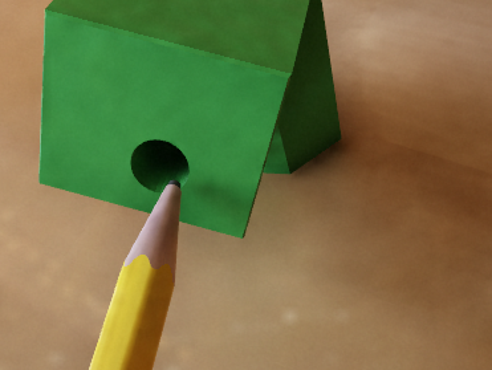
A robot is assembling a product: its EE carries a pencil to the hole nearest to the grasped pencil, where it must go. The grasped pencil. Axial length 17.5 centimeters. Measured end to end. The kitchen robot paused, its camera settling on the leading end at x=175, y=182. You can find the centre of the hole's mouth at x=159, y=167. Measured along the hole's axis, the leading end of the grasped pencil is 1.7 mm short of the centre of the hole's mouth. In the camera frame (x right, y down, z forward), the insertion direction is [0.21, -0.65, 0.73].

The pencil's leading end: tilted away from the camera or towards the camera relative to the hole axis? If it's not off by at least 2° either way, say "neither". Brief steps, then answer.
If it were straight, the pencil would be seen about 37° from end-on
It's seen about 47° from end-on
Its rear end leans 47 - 37 = 10° away from the camera, so its leading end points towards the camera
=> towards
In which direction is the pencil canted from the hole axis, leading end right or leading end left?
left
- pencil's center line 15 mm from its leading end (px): x=149, y=268
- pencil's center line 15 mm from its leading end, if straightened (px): x=147, y=252
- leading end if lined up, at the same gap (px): x=156, y=174
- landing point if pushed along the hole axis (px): x=178, y=175
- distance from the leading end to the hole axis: 2.8 mm
